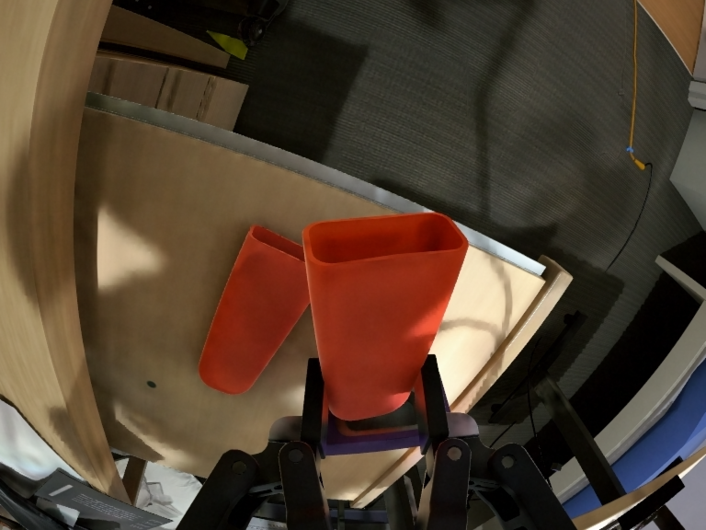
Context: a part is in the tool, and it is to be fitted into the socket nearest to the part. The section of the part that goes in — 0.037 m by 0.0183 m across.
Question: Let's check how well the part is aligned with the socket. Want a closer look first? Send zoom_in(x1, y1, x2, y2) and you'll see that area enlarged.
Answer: zoom_in(160, 160, 510, 510)
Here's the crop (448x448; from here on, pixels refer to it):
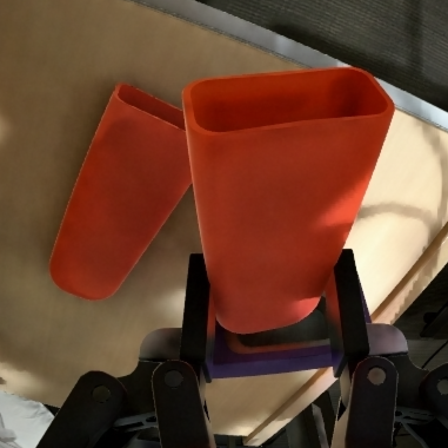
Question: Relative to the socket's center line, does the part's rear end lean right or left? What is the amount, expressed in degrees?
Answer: left, 1°
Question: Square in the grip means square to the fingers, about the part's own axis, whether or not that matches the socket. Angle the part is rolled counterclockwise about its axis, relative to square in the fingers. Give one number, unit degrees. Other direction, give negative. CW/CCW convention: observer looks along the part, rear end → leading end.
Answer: +13
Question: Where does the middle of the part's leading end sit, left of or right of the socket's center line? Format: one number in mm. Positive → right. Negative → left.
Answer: -9.3
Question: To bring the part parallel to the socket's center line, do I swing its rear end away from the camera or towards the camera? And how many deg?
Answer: towards, 1°
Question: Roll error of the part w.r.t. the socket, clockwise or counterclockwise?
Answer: counterclockwise
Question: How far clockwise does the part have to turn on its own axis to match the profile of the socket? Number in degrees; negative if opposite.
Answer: +6
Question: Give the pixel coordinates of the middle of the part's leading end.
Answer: (262, 314)
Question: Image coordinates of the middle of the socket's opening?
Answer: (285, 320)
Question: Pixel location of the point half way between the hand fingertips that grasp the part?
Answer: (270, 265)
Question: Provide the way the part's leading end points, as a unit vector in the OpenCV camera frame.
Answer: [-0.03, 0.76, 0.65]
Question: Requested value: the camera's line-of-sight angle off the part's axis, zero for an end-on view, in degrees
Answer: 26°
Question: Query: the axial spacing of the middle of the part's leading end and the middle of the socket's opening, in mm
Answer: 2.9 mm
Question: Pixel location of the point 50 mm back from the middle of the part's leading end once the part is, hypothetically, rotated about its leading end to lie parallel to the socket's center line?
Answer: (274, 244)
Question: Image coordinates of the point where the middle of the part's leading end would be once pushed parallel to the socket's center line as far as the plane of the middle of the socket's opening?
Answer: (261, 317)
